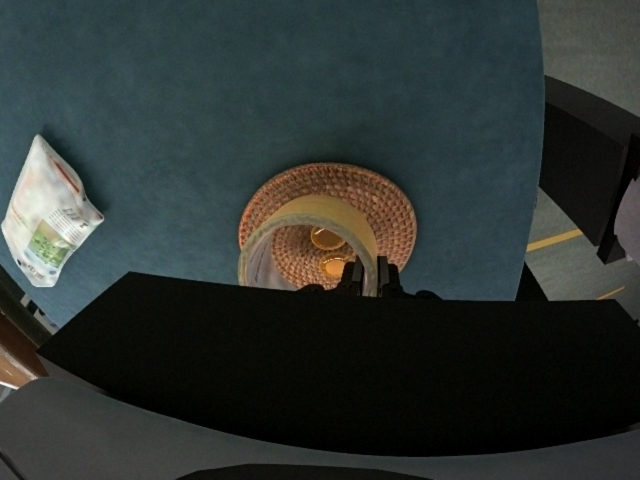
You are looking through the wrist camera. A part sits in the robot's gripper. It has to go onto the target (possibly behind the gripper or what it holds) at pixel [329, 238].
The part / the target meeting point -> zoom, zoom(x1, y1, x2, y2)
zoom(180, 150, 390, 360)
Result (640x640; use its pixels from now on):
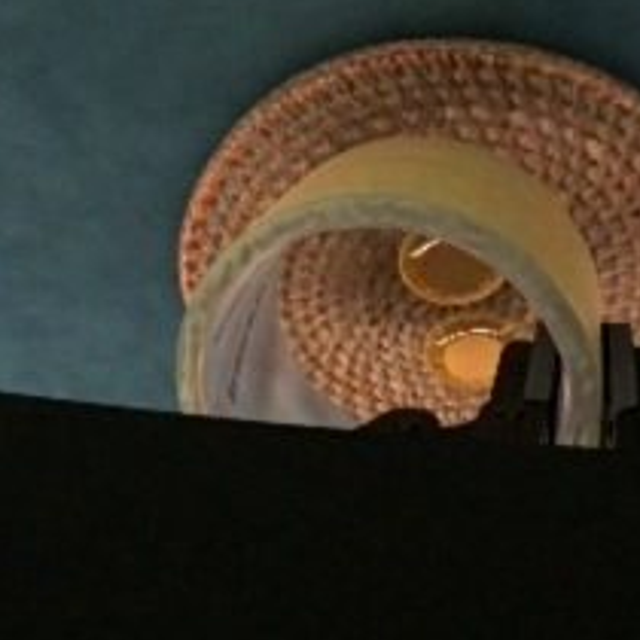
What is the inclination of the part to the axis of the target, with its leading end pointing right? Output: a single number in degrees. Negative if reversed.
+9
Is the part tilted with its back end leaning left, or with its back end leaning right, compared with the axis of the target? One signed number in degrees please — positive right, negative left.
-9
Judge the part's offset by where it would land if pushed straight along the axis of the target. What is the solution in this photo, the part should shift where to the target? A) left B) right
B
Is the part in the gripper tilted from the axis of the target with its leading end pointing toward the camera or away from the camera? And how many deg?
away, 18°
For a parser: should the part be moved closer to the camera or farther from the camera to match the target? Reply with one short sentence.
It should be moved farther from the camera.
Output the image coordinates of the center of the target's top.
(454, 269)
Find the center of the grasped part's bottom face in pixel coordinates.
(423, 309)
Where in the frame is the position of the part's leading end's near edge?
(427, 136)
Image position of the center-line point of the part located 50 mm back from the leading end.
(382, 402)
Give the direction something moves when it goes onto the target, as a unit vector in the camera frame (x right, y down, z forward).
[0.00, -0.62, 0.78]
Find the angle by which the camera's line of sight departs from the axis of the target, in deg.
38°
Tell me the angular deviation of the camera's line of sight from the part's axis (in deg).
25°
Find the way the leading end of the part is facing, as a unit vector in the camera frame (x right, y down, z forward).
[0.16, -0.35, 0.92]
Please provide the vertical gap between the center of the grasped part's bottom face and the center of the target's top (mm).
20.1 mm
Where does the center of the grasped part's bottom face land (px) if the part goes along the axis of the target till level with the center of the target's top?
(423, 260)
